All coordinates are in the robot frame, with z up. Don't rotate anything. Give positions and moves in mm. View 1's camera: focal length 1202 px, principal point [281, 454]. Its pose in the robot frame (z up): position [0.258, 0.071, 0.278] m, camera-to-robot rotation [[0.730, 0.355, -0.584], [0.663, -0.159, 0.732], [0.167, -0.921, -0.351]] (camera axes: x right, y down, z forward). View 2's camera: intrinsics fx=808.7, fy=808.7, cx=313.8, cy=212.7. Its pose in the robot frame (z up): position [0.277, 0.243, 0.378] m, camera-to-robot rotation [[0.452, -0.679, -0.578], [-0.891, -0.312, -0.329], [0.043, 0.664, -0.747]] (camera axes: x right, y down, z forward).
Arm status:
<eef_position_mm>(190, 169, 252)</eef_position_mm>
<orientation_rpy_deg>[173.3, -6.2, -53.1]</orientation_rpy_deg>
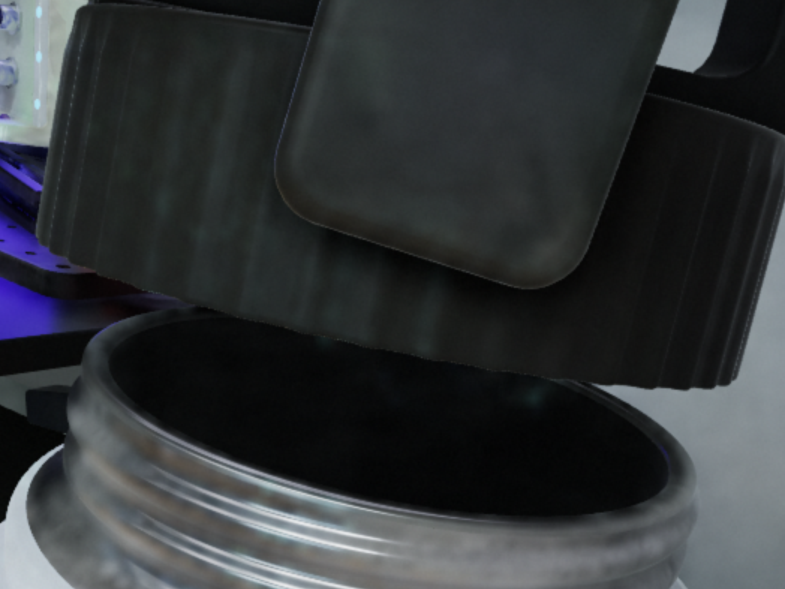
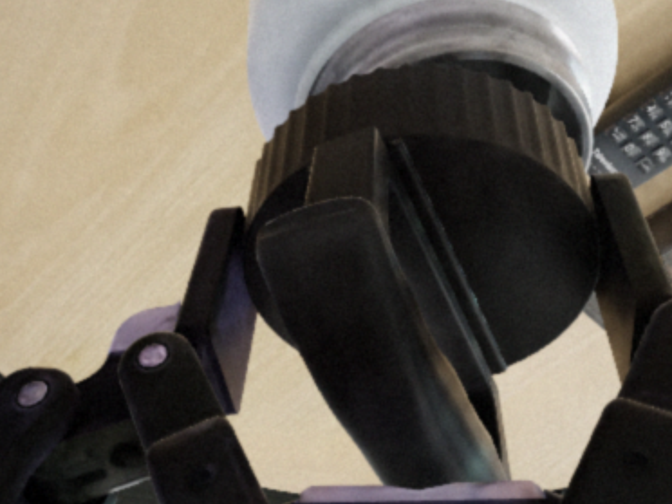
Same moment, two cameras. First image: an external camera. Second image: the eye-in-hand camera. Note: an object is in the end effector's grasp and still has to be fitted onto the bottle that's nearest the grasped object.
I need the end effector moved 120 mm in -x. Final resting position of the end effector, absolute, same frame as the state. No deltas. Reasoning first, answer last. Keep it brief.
Now at (190, 169, 252)
Move by (-120, 0, 0)
x: 190 - 120 = 70
y: 169 + 0 = 169
z: 252 + 0 = 252
Answer: (70, 169, 252)

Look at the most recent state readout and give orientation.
[173.3, -6.2, -53.1]

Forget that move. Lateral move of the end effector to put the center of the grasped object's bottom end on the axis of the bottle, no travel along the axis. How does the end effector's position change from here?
(8, -7, 0)
